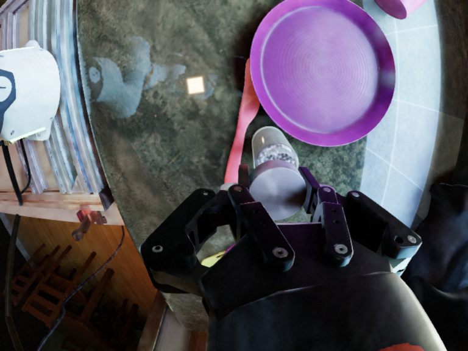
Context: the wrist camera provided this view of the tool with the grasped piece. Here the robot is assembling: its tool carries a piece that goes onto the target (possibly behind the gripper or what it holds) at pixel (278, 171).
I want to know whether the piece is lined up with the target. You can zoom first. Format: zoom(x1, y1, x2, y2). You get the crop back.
zoom(210, 130, 310, 230)
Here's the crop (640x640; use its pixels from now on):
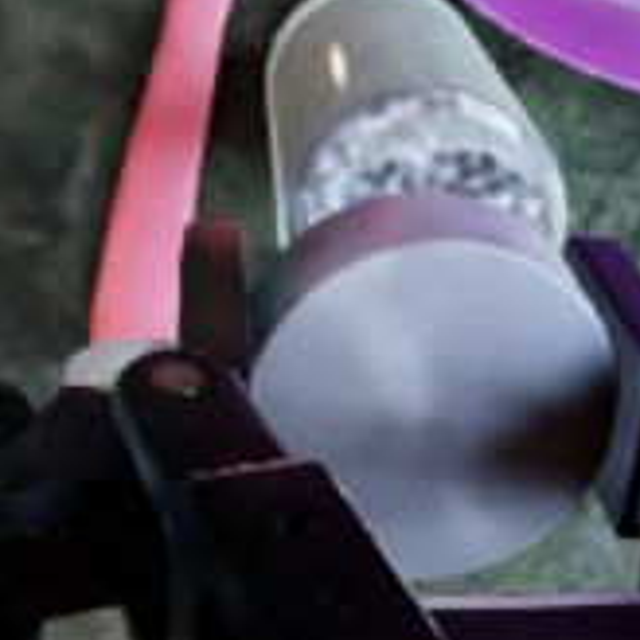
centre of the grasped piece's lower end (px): (412, 360)
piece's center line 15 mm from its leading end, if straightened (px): (428, 426)
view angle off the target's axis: 26°
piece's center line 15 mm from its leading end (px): (432, 424)
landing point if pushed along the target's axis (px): (389, 269)
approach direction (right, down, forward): [0.05, -0.43, 0.90]
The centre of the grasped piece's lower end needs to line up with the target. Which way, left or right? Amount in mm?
right, 6.4 mm
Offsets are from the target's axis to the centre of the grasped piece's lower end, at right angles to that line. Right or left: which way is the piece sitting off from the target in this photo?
left
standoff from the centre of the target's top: 26.2 mm
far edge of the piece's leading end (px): (453, 503)
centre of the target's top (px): (437, 265)
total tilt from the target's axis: 2°
